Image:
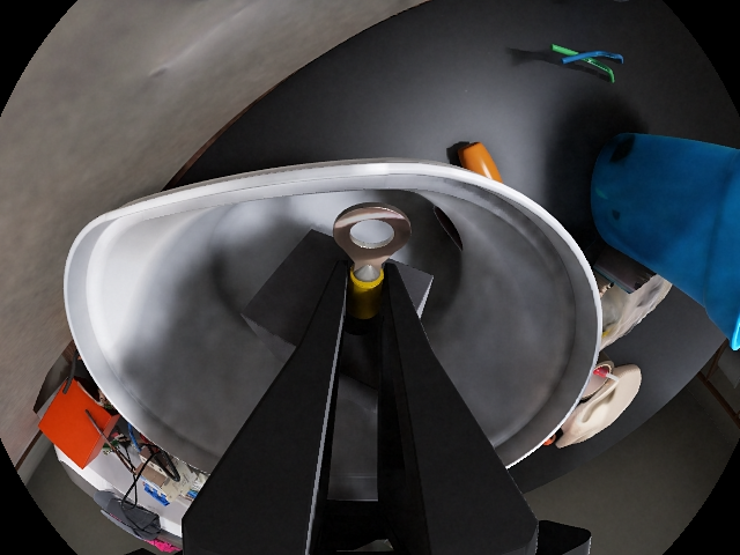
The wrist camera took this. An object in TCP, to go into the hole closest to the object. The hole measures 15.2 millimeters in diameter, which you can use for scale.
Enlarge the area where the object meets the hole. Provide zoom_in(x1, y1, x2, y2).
zoom_in(270, 190, 480, 400)
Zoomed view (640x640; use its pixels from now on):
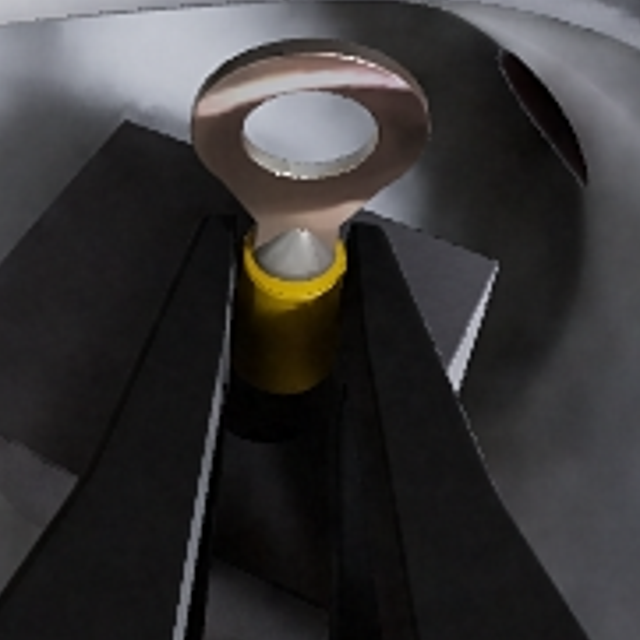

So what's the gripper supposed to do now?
Tilt the object's tail end 4.1 deg left and 6.0 deg farther from the camera, pivoting on its leading end. Shift the object 2 mm left and 1 mm closer to the camera. Then slide it straight in.

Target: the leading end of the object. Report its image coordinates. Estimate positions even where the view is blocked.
x=282, y=343

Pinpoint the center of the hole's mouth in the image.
x=269, y=382

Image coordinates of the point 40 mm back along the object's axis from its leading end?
x=314, y=94

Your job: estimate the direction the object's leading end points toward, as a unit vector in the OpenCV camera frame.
[-0.08, 0.50, 0.86]

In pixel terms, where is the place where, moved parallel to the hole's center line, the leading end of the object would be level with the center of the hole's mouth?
x=283, y=371

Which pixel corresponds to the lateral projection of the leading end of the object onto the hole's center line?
x=267, y=354

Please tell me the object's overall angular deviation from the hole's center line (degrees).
7.2 deg
